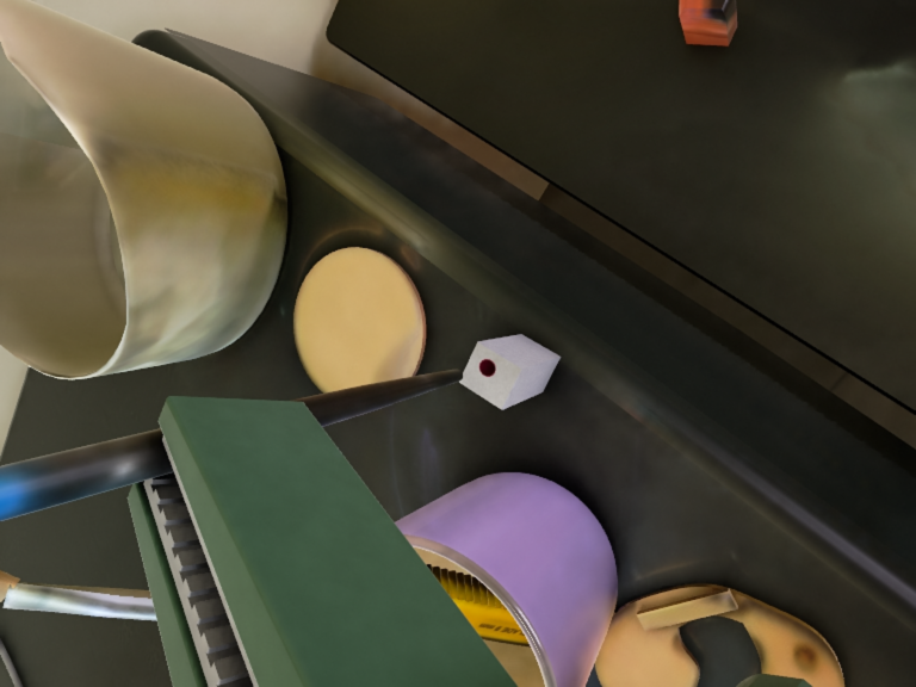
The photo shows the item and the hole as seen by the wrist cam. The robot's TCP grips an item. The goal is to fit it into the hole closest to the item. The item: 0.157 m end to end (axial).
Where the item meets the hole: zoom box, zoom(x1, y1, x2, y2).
zoom(410, 280, 560, 430)
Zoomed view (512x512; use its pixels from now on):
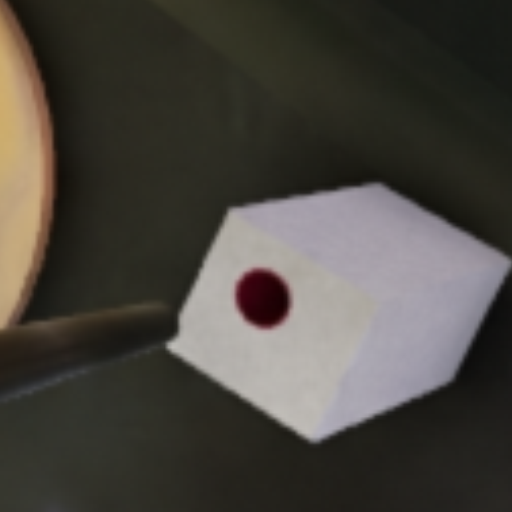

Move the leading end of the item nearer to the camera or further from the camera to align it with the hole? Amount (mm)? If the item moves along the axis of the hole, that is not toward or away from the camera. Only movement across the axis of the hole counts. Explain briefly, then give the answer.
Leading end at x=164, y=321, hole at x=262, y=298
Gap along the axis ≈ 33.6 mm
Pushed straight in, it lands at x=314, y=282
Its miss has a component of 54.5 px nearer to the camera
Scale that way ≈ 8.54 px/mm
Offset = 54.5 / 8.54 = 6.4 mm
Final answer: 6.4 mm further

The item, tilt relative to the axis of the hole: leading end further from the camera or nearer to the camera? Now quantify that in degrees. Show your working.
If it were straight, the item would be seen about 29° from end-on
It's seen about 29° from end-on
Its tail end leans 29 - 29 = 0°
Final answer: 0°

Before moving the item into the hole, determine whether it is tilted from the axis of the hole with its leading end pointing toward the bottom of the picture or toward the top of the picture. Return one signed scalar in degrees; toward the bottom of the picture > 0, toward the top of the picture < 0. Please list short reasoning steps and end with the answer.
Leading end at x=164, y=321
20 mm back along its center line: x=50, y=351
If it were straight, that would be at x=49, y=352
The difference has a component of 0.7 px toward the top of the picture
At about 12.31 px/mm, that's 0.7 / 12.31 = 0.1 mm
Its tail end leans asin(0.1 / 20) = 0° that way
Final answer: 0
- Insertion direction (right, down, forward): [0.47, -0.08, 0.88]
